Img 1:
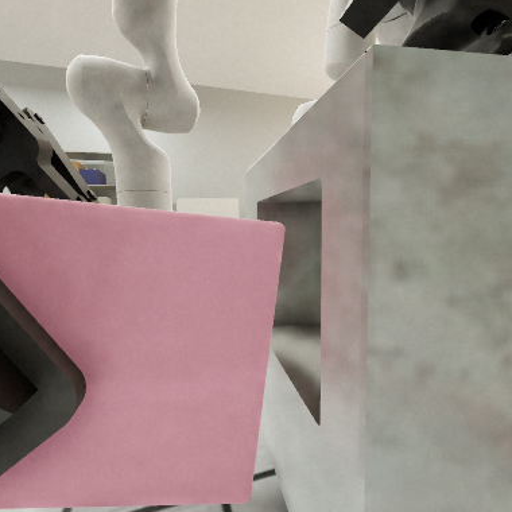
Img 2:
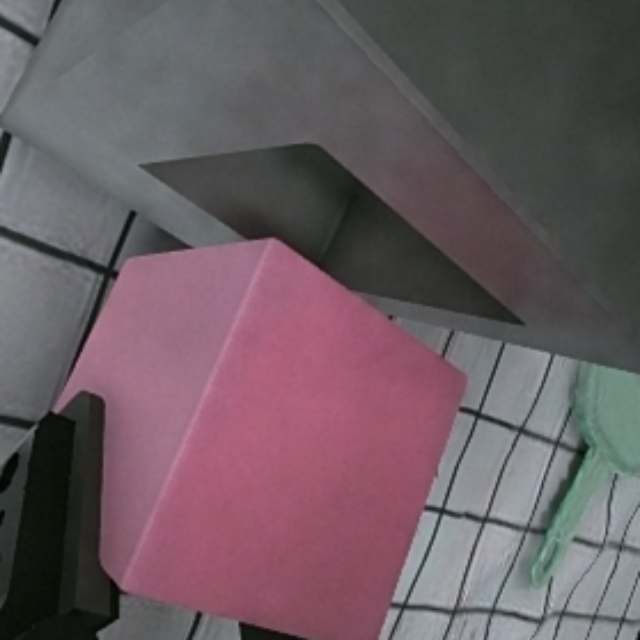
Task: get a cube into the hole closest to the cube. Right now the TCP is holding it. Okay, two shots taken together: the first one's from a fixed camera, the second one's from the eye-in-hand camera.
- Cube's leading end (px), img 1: (245, 319)
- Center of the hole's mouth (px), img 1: (279, 280)
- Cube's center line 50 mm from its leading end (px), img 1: (47, 302)
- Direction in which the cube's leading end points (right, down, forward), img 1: [0.99, 0.12, 0.12]
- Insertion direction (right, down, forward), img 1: [0.99, -0.03, 0.14]
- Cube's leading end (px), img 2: (283, 309)
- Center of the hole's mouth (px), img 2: (312, 237)
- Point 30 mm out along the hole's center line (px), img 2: (237, 388)
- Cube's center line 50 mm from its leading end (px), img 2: (182, 557)
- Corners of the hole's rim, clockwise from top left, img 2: (135, 164), (317, 141), (529, 327), (309, 282)
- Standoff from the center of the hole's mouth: 12.3 mm
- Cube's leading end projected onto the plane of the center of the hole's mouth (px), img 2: (310, 254)
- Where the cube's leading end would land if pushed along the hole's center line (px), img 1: (288, 316)
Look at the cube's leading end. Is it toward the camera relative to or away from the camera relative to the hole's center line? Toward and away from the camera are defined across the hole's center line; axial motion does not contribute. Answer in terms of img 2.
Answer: Away
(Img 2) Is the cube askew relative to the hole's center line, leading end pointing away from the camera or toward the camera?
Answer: Away
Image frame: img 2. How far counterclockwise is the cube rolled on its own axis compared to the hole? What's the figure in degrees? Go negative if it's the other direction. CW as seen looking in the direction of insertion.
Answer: 2
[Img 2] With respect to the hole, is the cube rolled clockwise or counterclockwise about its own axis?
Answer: Counterclockwise
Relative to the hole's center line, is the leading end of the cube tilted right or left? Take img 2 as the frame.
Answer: Left
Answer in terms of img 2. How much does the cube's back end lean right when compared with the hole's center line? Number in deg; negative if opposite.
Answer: 4
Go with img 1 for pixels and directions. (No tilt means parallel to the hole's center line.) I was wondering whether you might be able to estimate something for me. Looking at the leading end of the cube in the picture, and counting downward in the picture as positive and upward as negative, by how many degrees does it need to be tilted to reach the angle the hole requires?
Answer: -9°
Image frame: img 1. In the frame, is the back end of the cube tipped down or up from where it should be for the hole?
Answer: up
